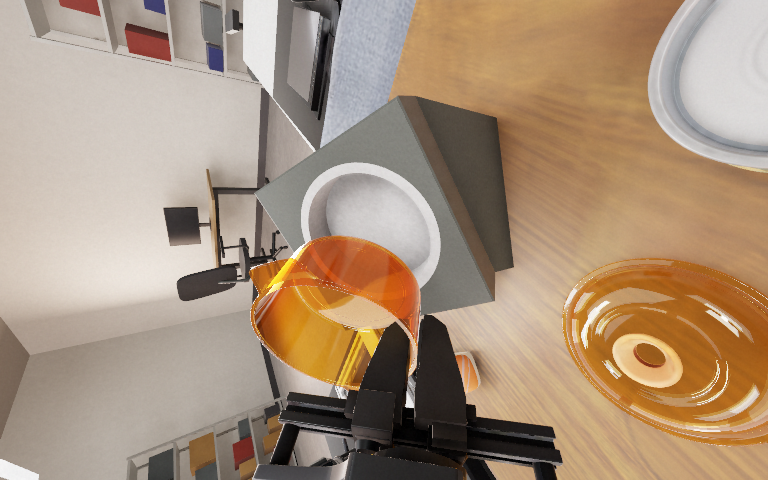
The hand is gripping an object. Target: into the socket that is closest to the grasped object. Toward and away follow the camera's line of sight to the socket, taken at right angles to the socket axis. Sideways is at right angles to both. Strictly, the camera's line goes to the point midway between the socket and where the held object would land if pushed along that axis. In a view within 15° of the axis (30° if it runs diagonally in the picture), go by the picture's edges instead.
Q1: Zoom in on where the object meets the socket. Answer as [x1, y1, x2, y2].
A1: [240, 130, 580, 470]
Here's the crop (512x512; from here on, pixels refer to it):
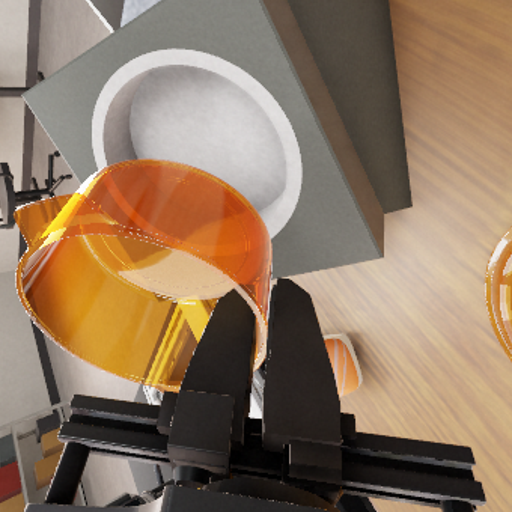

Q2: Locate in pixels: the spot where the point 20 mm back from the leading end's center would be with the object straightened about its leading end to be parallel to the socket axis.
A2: (147, 269)

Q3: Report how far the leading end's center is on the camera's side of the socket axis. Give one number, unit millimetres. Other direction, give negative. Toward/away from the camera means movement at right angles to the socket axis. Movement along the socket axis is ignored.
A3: -17.5

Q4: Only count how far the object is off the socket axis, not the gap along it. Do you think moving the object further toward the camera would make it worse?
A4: No

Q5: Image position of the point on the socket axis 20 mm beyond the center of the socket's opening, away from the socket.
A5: (167, 186)

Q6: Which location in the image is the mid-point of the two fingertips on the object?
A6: (263, 302)

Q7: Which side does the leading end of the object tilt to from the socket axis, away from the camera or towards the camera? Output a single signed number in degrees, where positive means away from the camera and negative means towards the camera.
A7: -2.2

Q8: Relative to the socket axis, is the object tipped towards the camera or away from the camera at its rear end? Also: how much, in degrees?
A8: 2.2° away

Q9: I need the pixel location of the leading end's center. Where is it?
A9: (171, 237)

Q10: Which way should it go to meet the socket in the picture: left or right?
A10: Left

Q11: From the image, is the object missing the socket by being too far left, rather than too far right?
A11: No

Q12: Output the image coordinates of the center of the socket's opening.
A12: (188, 163)

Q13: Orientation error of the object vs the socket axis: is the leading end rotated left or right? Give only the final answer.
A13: left

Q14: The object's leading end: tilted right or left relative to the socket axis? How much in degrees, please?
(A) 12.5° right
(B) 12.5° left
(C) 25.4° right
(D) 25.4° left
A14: B

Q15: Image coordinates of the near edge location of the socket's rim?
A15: (245, 91)

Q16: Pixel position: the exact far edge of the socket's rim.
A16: (144, 219)

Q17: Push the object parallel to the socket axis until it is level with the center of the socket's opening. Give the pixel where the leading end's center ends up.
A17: (192, 209)

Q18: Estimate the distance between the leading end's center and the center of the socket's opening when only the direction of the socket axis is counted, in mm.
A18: 21.7
